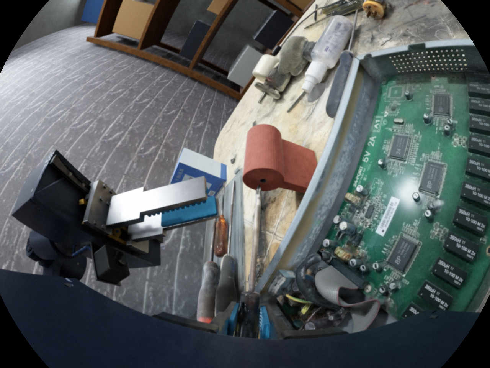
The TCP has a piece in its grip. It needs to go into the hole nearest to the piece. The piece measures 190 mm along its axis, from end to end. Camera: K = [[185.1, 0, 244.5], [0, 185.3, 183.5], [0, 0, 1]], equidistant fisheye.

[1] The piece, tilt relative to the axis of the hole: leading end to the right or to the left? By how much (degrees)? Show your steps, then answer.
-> Leading end at [259, 184]
50 mm back along its center line: [255, 236]
If it were straight, that would be at [257, 235]
The difference has a component of 1.5 px to the left
At about 1.17 px/mm, that's 1.5 / 1.17 = 1.3 mm
Its back end leans asin(1.3 / 50) = 1° that way, so its leading end points to the right
So: right, 1 degree
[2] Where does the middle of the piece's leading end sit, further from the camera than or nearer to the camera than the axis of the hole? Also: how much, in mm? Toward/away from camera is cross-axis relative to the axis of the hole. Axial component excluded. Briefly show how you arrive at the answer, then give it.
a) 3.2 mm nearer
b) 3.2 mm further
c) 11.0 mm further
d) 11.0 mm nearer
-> Leading end at [259, 184], hole at [263, 180]
Gap along the axis ≈ 3.0 mm
Pushed straight in, it lands at [259, 182]
Its miss has a component of 1.8 px further from the camera
Scale that way ≈ 0.56 px/mm
Offset = 1.8 / 0.56 = 3.2 mm
So: b
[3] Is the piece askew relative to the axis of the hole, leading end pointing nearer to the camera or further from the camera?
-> nearer
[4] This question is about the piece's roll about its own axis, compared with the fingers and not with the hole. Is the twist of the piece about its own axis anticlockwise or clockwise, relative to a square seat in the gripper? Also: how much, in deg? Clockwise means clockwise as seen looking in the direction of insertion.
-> Unclear from this view: probably between 39 degrees clockwise and 37 degrees anticlockwise. A closer look or another angle would help.
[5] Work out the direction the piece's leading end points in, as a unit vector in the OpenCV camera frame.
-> [0.09, -0.88, 0.47]
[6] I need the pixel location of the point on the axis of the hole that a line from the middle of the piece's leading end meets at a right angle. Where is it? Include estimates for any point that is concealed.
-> [263, 183]
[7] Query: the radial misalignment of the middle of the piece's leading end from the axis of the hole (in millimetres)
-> 4.9 mm
